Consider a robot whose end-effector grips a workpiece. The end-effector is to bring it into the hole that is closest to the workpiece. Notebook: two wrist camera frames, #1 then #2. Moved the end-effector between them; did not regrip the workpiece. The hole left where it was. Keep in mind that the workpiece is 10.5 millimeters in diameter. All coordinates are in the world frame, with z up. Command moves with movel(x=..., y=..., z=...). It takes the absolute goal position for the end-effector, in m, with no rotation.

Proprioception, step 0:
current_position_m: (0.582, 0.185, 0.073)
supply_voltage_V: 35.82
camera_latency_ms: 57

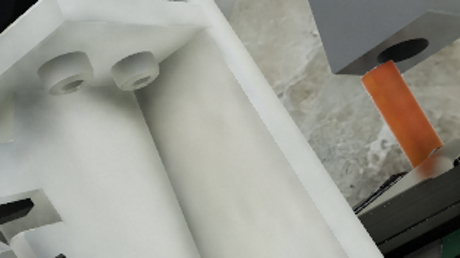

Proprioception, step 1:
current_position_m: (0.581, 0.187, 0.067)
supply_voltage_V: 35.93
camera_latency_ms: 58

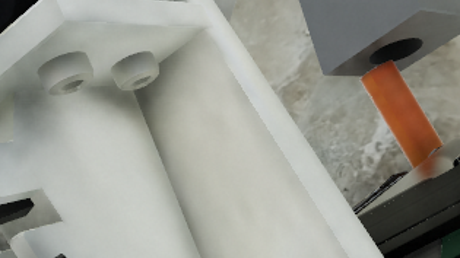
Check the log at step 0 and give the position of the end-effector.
(0.582, 0.185, 0.073)
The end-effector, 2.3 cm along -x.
movel(x=0.558, y=0.187, z=0.067)
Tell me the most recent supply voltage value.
35.93 V
